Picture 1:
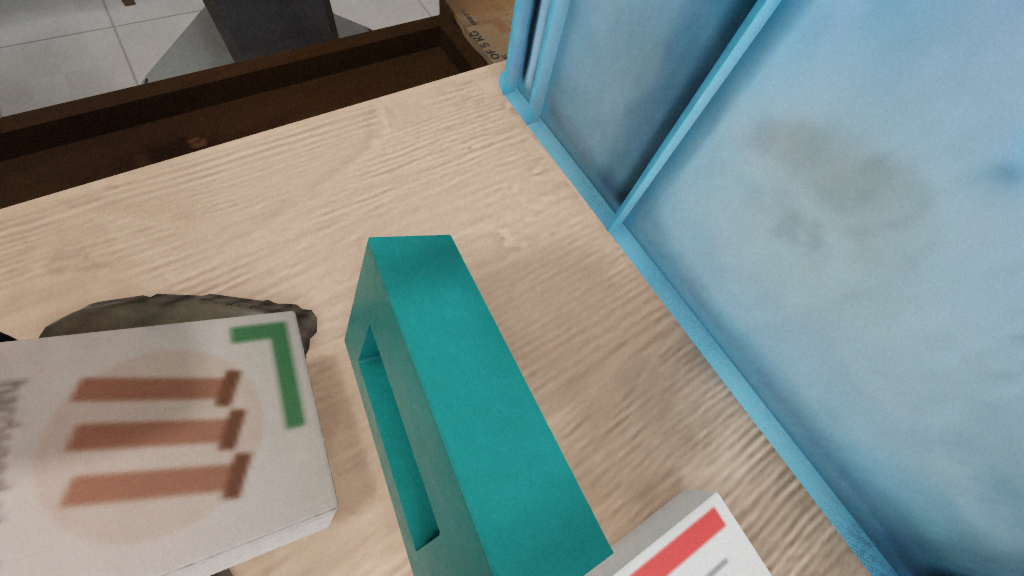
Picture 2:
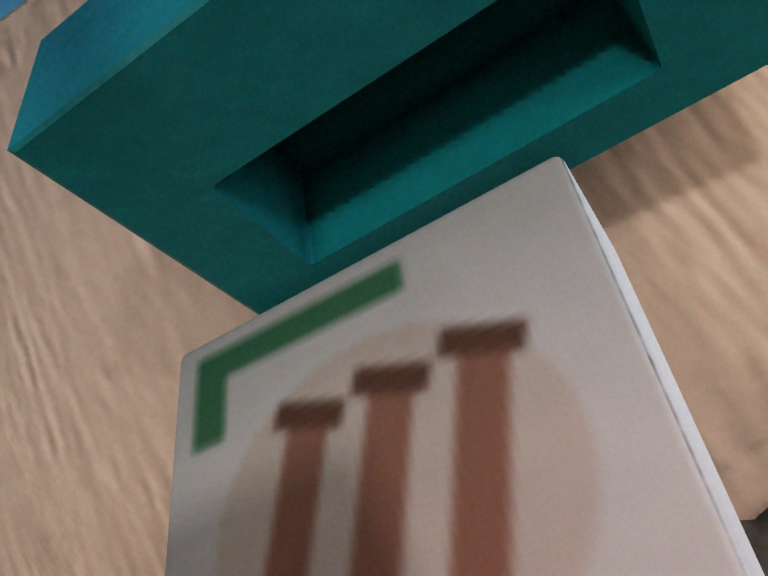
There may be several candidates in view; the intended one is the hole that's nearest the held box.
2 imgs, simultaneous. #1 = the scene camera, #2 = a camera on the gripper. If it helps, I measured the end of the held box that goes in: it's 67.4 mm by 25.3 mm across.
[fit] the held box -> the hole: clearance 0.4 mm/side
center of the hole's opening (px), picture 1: (391, 431)
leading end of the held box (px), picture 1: (311, 412)
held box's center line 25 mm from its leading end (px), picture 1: (218, 436)
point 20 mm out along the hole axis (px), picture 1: (325, 453)
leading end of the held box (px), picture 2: (391, 303)
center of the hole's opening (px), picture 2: (431, 128)
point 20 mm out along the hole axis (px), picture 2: (458, 219)
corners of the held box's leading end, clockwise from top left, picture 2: (178, 355), (558, 149), (616, 248), (277, 408)
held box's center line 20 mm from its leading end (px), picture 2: (411, 415)
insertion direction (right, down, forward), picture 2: [-0.14, -0.77, 0.62]
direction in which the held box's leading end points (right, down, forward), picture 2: [-0.14, -0.77, 0.62]
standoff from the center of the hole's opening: 19.6 mm
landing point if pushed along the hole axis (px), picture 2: (374, 216)
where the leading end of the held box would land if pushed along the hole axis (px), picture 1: (371, 396)

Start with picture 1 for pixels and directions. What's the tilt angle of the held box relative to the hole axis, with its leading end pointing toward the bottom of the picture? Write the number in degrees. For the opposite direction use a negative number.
0.4

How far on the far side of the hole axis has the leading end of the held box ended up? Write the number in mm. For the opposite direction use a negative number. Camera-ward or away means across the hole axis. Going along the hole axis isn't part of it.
15.5

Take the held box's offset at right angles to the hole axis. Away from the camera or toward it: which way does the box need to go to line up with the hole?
toward

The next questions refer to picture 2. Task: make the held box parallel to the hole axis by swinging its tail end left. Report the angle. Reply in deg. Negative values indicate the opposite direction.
-0.4

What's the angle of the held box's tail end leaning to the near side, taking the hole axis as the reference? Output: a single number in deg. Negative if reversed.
0.0

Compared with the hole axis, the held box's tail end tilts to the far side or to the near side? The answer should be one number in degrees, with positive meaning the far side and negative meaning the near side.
0.0
